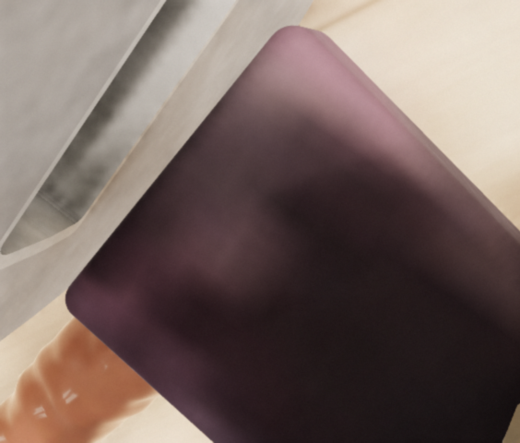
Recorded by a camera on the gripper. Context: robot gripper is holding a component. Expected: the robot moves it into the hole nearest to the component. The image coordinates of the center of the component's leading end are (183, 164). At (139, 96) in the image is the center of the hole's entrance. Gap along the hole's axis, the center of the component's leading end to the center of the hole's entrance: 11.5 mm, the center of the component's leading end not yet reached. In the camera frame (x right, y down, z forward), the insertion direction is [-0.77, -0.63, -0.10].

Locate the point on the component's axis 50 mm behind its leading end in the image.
(394, 366)

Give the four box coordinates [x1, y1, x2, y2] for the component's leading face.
[52, 15, 318, 299]

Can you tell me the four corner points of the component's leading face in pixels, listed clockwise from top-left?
(280, 15), (318, 26), (122, 258), (52, 299)

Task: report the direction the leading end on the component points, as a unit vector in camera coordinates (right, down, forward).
[-0.71, -0.70, -0.08]

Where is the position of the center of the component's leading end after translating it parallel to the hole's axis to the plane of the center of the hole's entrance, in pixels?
(128, 119)

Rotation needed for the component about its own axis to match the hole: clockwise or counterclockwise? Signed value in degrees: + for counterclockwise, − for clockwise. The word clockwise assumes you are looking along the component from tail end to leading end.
-7

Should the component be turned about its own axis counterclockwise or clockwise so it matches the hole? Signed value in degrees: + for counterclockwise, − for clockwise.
-7

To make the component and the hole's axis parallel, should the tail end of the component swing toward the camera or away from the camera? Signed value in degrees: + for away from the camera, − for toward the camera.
1

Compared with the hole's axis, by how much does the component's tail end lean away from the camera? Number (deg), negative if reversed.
-1

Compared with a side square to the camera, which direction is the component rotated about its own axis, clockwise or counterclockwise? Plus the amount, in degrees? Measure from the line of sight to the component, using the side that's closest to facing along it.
counterclockwise, 28°

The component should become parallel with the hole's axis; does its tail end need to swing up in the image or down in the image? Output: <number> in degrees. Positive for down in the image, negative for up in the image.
-5

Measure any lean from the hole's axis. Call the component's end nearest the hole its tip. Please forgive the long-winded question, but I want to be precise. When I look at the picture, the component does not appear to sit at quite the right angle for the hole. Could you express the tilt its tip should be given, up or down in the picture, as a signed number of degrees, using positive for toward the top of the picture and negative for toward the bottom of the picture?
-5°

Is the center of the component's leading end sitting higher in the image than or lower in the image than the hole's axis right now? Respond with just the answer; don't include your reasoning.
lower

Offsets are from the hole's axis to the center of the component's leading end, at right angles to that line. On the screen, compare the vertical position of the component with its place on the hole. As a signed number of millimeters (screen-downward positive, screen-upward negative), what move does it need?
-3.9 mm

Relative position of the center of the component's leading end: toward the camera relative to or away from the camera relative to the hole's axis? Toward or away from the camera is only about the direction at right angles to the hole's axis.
away
